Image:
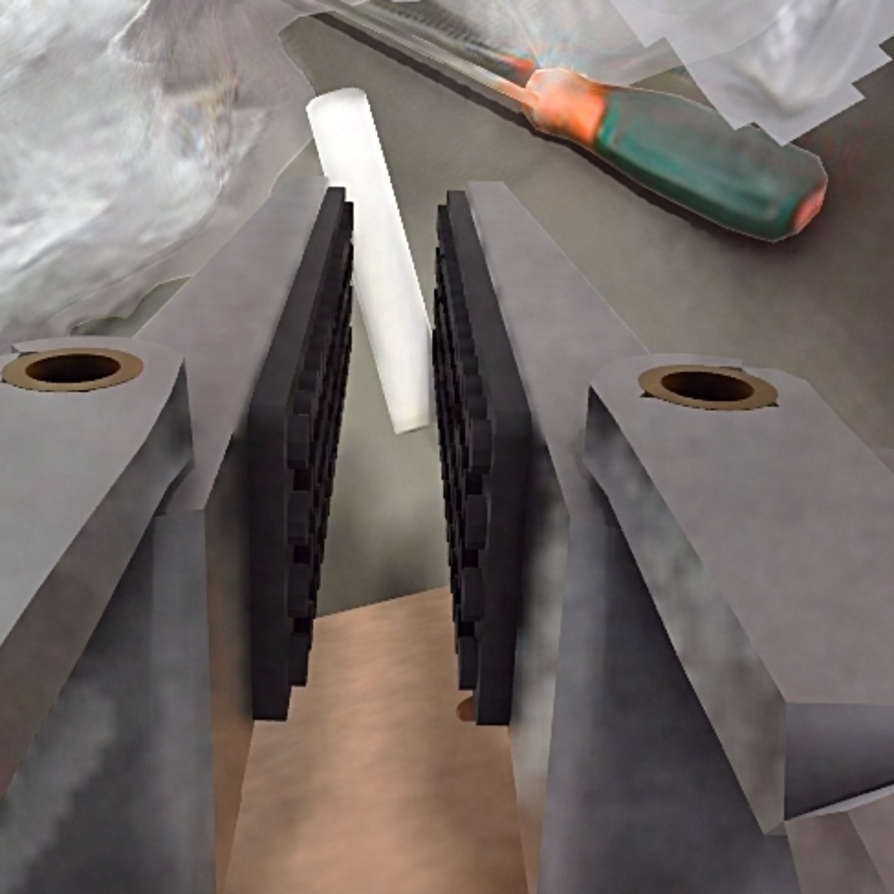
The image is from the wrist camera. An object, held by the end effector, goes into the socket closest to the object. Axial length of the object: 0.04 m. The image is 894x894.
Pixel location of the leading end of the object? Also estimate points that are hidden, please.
(425, 427)

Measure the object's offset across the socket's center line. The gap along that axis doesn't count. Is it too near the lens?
Yes

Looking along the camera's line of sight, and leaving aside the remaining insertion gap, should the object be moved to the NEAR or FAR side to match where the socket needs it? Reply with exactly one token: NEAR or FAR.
FAR

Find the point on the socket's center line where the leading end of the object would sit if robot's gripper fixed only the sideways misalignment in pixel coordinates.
(425, 424)

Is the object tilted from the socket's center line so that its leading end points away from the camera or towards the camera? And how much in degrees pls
towards, 8°

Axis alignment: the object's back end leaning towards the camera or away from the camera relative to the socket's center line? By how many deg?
away, 8°

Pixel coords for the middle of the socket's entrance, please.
(498, 702)

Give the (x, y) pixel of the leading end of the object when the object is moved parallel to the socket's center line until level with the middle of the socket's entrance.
(499, 713)

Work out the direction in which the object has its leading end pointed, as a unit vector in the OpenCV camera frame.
[0.26, 0.96, -0.05]

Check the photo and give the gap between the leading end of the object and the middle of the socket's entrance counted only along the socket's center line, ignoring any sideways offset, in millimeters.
35.4 mm
